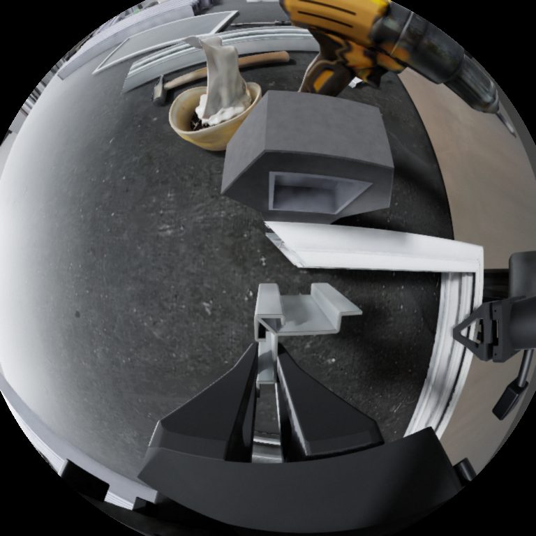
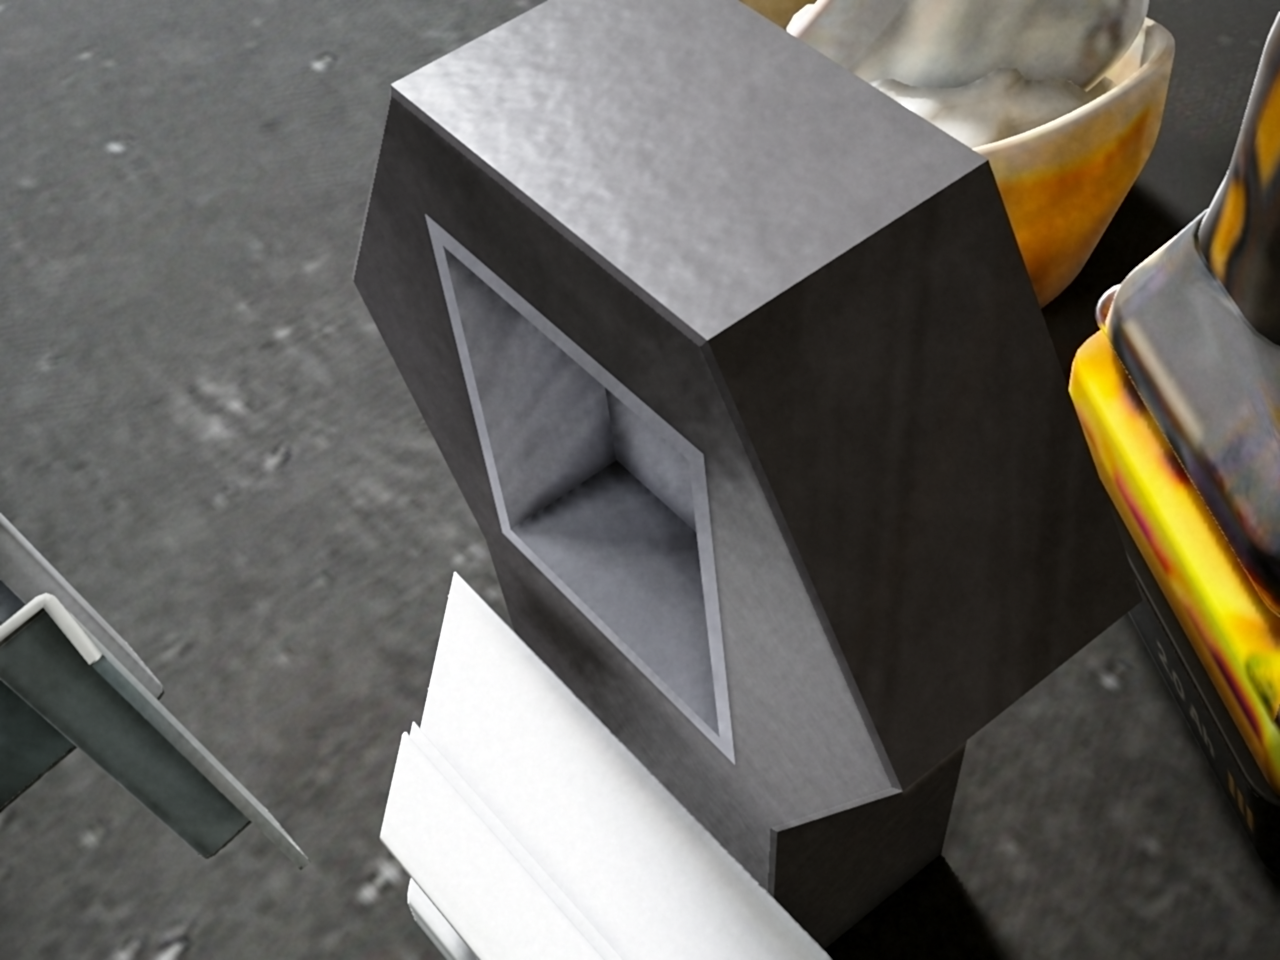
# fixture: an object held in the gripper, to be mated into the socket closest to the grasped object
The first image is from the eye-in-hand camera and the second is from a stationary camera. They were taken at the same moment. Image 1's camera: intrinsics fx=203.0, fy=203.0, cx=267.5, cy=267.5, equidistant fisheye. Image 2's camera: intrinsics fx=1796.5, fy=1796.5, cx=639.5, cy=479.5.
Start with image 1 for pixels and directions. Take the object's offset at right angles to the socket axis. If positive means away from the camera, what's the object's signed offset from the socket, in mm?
-18.0 mm

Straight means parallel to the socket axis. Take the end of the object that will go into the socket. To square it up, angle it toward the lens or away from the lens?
Away from the lens

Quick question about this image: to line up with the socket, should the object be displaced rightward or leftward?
It should be displaced rightward.

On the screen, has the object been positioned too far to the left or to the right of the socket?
It has been positioned too far to the left.
